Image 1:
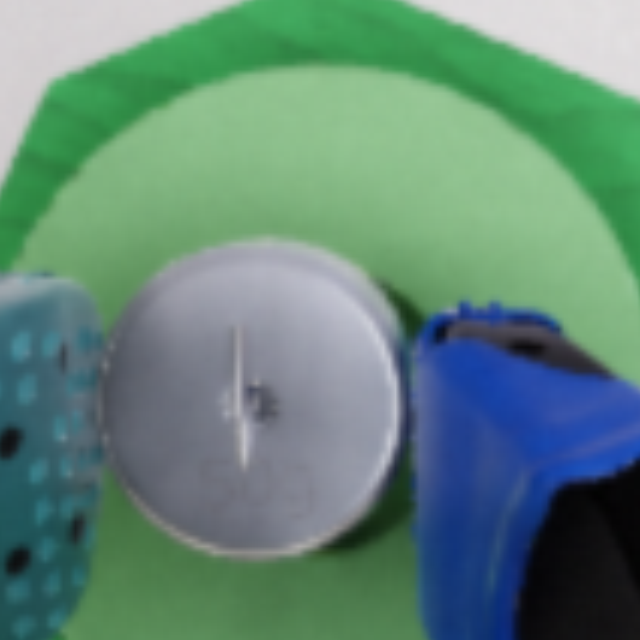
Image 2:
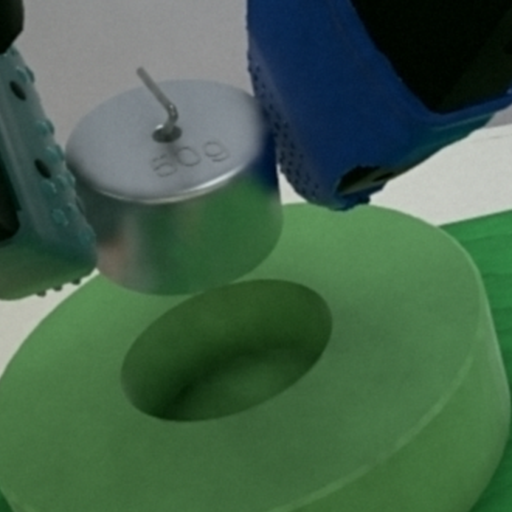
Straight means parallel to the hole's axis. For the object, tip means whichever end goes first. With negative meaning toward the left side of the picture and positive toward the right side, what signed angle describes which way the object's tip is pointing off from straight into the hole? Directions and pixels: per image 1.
-7°
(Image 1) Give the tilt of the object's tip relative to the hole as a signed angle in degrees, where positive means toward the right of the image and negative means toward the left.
-7°
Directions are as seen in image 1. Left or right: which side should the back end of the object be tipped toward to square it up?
Left
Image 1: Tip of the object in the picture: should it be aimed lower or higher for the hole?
lower
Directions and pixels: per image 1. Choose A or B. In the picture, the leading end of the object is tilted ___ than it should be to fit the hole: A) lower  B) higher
B
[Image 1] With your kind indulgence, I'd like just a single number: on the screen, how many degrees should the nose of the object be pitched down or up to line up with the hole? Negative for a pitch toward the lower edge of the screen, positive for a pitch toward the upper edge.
-10°
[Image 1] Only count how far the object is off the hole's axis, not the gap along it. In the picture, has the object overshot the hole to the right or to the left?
It has overshot to the right.
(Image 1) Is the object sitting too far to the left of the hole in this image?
No
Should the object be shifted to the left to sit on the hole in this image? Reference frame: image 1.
Yes
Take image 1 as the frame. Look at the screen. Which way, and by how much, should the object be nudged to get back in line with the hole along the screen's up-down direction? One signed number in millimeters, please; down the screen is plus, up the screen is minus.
+1.4 mm
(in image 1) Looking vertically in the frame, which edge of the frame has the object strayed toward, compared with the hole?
The top edge
